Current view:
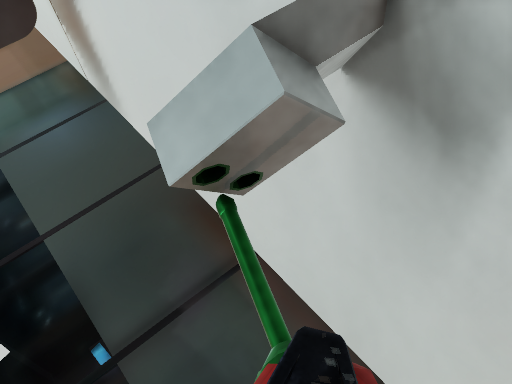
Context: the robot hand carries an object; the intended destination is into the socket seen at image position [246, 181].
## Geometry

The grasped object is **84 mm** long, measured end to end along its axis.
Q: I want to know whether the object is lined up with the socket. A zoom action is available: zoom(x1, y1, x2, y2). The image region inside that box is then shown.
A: zoom(130, 140, 300, 310)
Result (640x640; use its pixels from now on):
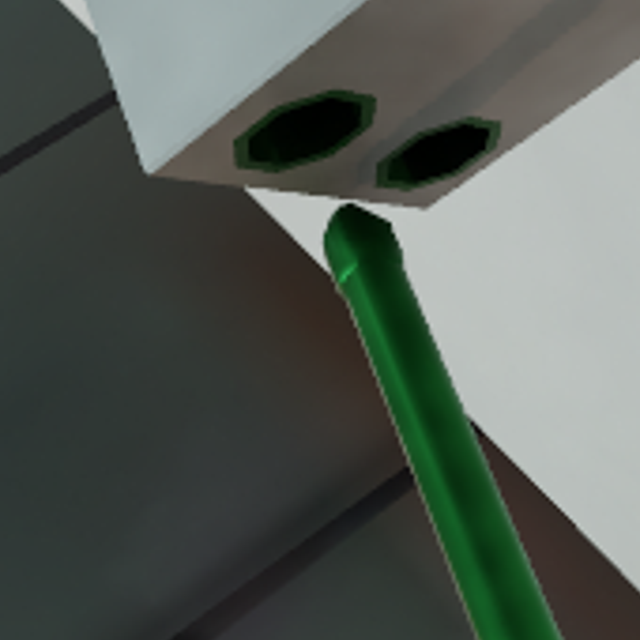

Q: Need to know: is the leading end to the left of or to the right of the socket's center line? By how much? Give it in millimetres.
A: left, 9.4 mm

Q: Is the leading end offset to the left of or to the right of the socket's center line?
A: left

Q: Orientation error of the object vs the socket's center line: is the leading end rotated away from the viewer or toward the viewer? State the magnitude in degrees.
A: away, 22 degrees

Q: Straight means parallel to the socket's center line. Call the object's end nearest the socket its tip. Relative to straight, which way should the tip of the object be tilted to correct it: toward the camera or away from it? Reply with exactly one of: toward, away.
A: toward

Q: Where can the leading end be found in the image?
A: [346, 212]

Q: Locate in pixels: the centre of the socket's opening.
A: [438, 154]

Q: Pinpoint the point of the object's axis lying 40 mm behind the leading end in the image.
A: [499, 590]

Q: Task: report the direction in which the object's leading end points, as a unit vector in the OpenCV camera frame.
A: [-0.32, -0.66, 0.68]

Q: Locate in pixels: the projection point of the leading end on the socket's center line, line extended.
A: [446, 172]

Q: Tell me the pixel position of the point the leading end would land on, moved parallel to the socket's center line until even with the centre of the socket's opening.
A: [338, 194]

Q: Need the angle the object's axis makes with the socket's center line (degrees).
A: 22 degrees

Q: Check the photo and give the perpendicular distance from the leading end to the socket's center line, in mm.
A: 9.4 mm
